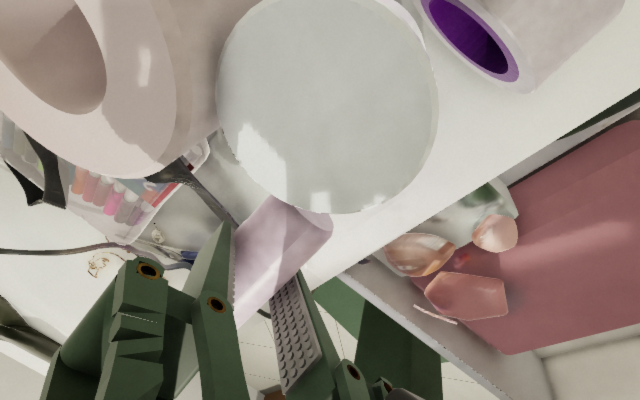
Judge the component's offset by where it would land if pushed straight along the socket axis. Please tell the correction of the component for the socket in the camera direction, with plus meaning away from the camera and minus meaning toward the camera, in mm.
-2 mm
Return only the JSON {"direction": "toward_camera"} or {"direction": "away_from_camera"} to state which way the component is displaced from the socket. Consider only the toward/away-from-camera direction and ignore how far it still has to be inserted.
{"direction": "away_from_camera"}
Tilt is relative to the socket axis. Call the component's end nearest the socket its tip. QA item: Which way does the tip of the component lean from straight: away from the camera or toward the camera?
The tip leans 6° away from the camera.
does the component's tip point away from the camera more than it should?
yes
